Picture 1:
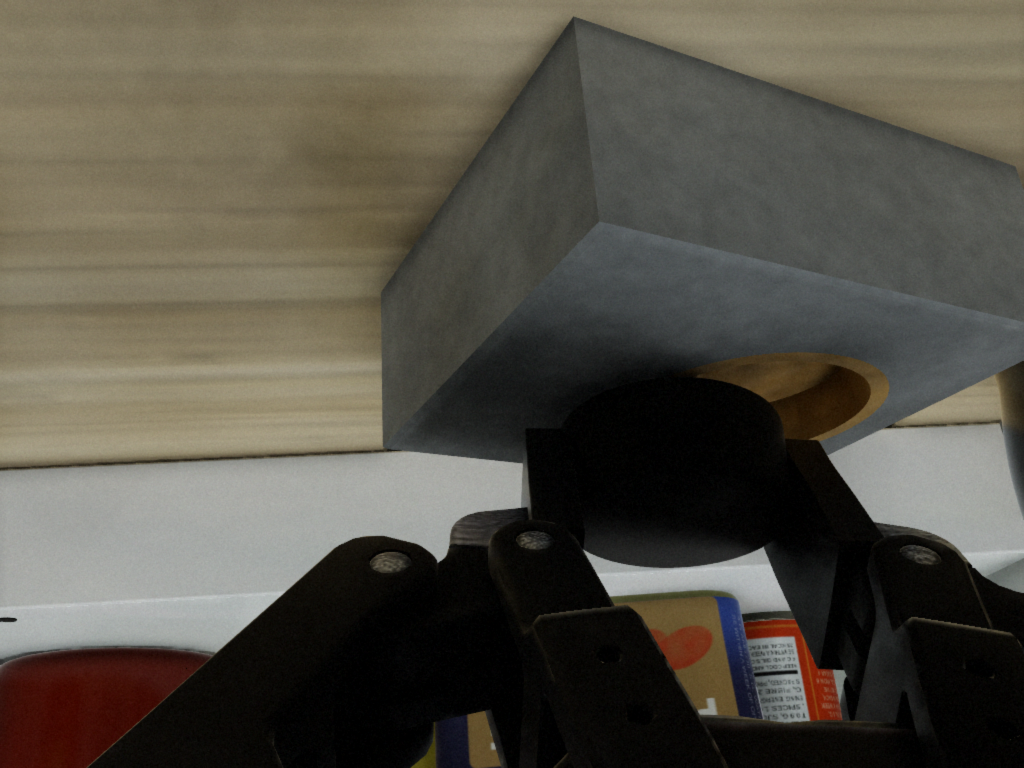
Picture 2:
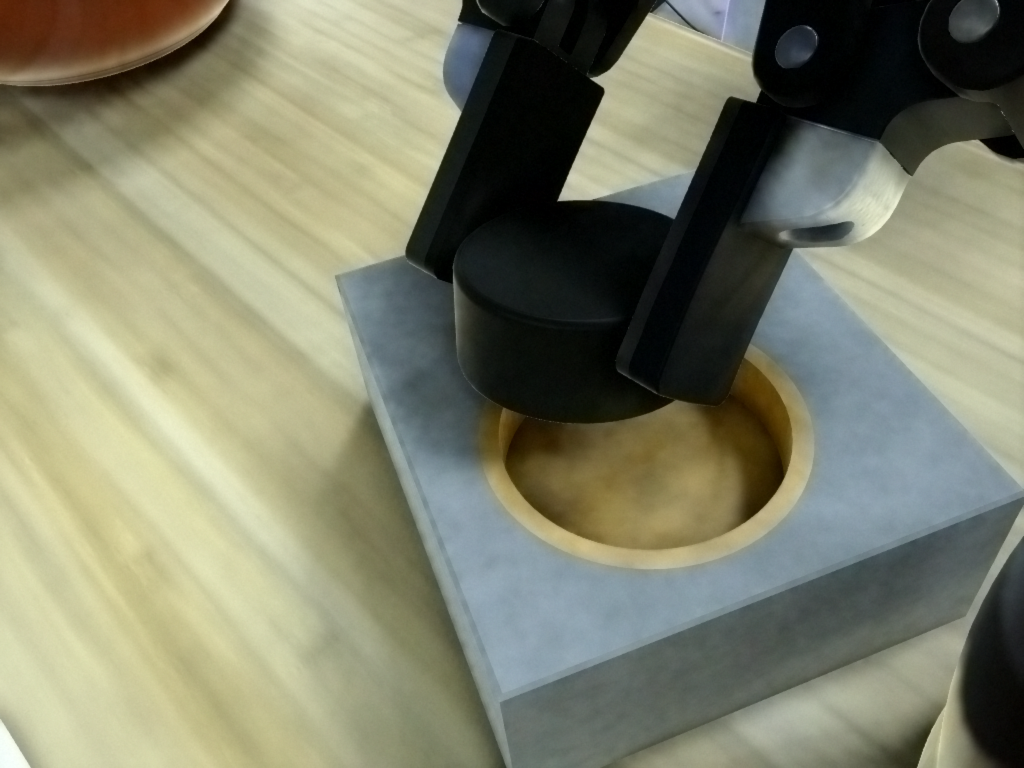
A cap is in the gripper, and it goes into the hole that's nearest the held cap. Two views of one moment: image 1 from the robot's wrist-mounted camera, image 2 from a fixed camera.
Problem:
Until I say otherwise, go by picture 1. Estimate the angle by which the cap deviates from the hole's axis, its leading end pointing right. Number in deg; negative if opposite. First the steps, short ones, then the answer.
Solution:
Leading end at [668, 438]
10 mm back along its center line: [672, 488]
If it were straight, that would be at [676, 492]
The difference has a component of 2.9 px left
At about 5.92 px/mm, that's 2.9 / 5.92 = 0.5 mm
Its rear end leans asin(0.5 / 10) = 3° that way, so its leading end points right
=> 3
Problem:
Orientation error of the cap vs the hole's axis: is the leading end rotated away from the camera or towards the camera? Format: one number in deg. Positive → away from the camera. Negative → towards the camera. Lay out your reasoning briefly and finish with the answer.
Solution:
If it were straight, the cap would be seen about 70° from end-on
It's seen about 60° from end-on
Its rear end leans 70 - 60 = 10° towards the camera, so its leading end points away from the camera
=> 10
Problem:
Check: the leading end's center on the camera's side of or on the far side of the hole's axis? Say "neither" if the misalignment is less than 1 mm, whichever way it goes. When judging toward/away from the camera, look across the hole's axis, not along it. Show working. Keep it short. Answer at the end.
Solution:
Picture 1: leading end at [668, 438], hole at [744, 414]
Picture 2: leading end at [580, 347], hole at [643, 426]
Let g be the gap along the axis, d the offset away from picture 1's camera, and s the offset to the right in picture 1
s ≈ -13.8 mm
In picture 1 it looks 1.9 mm out along the axis: 0.93 g + 0.36 d + 0.01 s = 1.9
In picture 2 it looks 12.1 mm out along the axis: 0.65 g - 0.7 d - 0.29 s = 12.1
Solving: g = 4.9 mm, d = -7.0 mm
=> Camera's side
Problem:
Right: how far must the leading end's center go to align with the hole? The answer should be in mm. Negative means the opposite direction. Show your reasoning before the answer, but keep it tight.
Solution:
Leading end at [668, 438], hole at [744, 414]
Gap along the axis ≈ 5.0 mm
Pushed straight in, it lands at [664, 412]
Its miss has a component of 78.2 px left
Scale that way ≈ 5.66 px/mm
Offset = 78.2 / 5.66 = 13.8 mm
=> 13.8
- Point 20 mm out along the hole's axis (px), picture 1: [764, 520]
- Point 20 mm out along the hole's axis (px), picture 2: [645, 331]
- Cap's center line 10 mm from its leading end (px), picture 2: [581, 293]
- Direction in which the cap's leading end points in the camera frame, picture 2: [0.03, 0.80, 0.59]
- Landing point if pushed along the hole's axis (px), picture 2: [581, 369]
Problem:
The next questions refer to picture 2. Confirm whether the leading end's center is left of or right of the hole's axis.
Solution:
Left
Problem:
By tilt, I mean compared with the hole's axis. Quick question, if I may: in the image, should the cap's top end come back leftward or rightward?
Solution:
It should come back 2° leftward.
